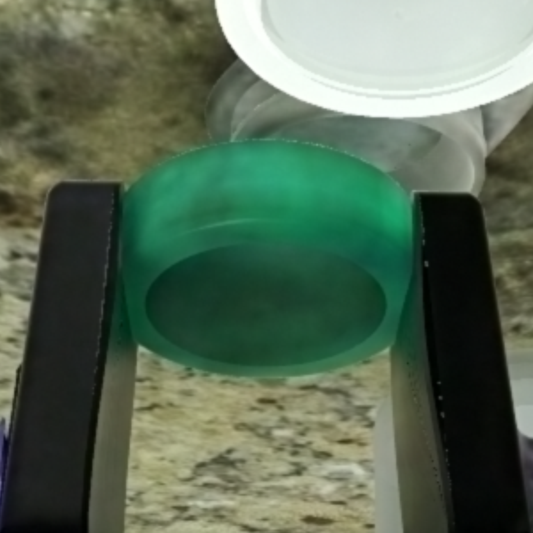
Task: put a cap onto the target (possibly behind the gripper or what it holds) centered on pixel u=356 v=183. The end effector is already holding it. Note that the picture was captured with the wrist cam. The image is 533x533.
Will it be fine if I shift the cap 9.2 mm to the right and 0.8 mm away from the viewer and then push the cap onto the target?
Not yet. Tilt the cap's rear end 6° away from the viewer, pivoting on its leading end. Then make that move, and slide it straight on.
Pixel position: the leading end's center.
[266, 233]
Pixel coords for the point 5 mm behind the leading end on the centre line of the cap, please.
[266, 274]
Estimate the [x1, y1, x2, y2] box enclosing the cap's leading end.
[113, 137, 418, 309]
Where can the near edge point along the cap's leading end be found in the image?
[261, 137]
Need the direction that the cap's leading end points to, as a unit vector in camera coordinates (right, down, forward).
[-0.01, -0.84, 0.55]
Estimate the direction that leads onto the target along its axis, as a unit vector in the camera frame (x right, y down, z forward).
[0.02, -0.89, 0.46]
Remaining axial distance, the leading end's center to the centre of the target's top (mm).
6.5 mm
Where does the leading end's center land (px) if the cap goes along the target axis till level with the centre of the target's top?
[268, 178]
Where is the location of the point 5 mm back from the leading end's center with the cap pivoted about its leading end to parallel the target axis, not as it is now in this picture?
[264, 277]
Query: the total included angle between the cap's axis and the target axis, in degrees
6°
